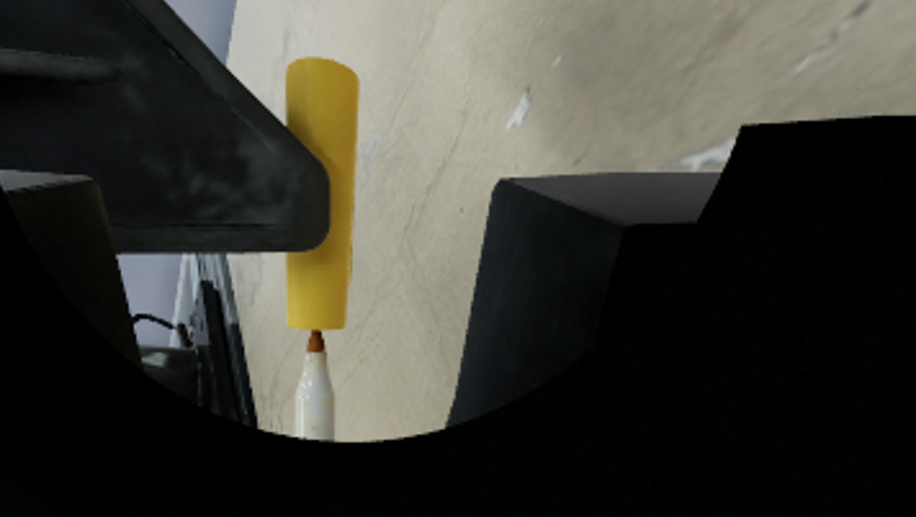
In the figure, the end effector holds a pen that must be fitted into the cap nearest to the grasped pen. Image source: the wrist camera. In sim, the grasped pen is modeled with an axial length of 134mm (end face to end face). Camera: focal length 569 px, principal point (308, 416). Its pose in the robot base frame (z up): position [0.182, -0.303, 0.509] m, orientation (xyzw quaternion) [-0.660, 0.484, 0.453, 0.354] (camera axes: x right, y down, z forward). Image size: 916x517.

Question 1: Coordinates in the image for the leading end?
(316, 326)
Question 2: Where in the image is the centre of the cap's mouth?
(316, 326)
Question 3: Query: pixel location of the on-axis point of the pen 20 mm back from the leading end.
(315, 428)
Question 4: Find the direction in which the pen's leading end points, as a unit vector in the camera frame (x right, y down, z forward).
[0.01, -0.96, -0.28]
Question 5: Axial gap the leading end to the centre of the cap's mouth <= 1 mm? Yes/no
Yes
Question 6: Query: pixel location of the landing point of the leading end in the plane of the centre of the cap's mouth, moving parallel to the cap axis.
(316, 323)
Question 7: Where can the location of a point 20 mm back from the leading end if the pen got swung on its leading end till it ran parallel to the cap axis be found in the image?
(314, 427)
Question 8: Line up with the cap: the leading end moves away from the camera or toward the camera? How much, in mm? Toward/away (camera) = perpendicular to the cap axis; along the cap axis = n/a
Can't tell exactly from this view: probably between 11.0 mm toward and 3.0 mm away. I'd look again from closer, or from another side.
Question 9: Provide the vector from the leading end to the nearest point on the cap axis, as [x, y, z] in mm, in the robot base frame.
[-0.1, -3.4, 1.2]
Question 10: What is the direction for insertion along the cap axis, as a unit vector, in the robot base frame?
[0.99, 0.00, 0.11]
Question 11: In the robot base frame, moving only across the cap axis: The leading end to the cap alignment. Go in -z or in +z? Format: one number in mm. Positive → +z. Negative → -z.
+1.2
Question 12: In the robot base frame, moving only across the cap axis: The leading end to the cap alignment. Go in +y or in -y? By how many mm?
-y, 3.4 mm
